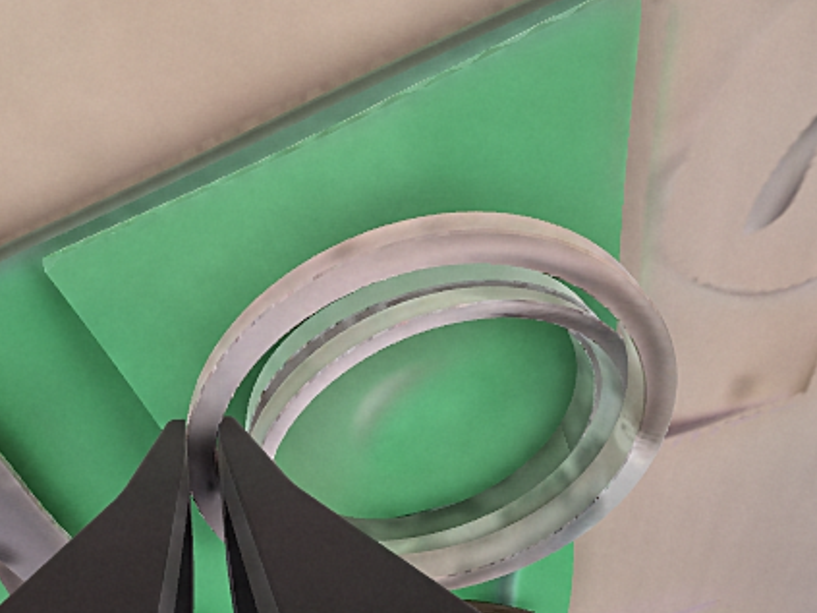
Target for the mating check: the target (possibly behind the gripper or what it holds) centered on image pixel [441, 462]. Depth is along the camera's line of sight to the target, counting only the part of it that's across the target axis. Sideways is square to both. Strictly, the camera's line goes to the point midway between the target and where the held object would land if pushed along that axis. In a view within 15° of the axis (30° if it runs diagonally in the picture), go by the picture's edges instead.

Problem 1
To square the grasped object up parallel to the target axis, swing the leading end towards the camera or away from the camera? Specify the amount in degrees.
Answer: 3° towards
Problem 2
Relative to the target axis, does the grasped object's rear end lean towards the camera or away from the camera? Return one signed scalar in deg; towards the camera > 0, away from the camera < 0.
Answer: 3
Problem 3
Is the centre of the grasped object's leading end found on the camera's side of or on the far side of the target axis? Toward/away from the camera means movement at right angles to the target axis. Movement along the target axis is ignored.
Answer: Camera's side
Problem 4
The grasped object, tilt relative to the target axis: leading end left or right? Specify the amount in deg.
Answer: 1° right
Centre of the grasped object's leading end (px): (418, 430)
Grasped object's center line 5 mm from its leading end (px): (427, 448)
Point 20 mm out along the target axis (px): (483, 539)
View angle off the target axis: 53°
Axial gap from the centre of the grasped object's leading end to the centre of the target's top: 9.5 mm
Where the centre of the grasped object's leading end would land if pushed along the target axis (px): (399, 396)
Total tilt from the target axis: 4°
